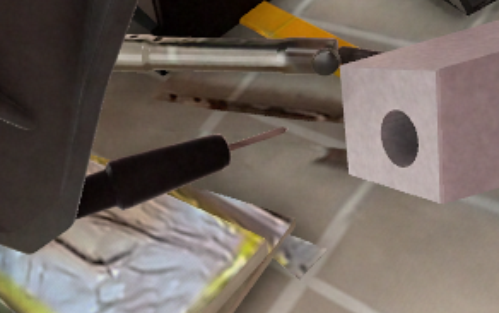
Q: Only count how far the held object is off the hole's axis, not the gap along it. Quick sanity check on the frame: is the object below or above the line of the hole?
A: Above
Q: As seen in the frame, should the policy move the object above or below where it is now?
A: Below
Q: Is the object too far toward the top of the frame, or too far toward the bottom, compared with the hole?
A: Too far toward the top
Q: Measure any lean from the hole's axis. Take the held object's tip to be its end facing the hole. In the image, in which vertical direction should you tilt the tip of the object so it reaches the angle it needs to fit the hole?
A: Down
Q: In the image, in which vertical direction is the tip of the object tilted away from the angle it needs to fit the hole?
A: Up
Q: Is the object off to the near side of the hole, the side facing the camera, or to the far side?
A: far
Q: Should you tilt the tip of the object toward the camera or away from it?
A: away
